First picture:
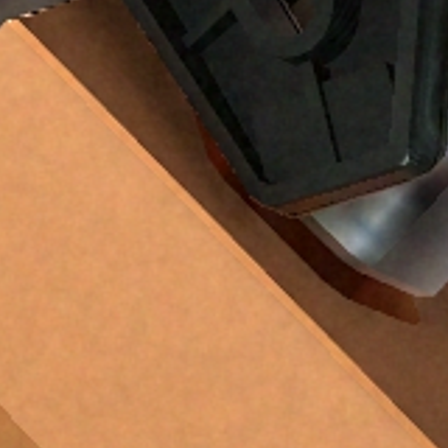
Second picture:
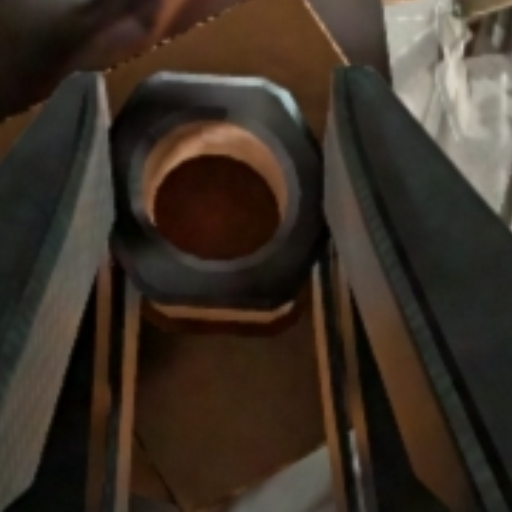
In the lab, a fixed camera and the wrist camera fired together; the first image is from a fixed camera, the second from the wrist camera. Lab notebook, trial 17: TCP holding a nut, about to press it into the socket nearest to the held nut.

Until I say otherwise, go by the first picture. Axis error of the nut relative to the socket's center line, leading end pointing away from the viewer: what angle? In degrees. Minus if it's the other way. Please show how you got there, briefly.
If it were straight, the nut would be seen about 75° from end-on
It's seen about 77° from end-on
Its rear end leans 77 - 75 = 2° away from the viewer, so its leading end points toward the viewer
So: -2
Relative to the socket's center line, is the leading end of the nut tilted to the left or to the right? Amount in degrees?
2° right
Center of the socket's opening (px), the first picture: [304, 207]
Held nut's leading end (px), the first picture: [317, 201]
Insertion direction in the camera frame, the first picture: [-0.67, 0.71, 0.20]
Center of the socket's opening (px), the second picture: [217, 223]
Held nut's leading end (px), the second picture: [216, 217]
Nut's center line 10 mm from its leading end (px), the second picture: [215, 199]
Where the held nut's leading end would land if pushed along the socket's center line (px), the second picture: [216, 219]
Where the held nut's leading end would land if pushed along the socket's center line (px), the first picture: [307, 211]
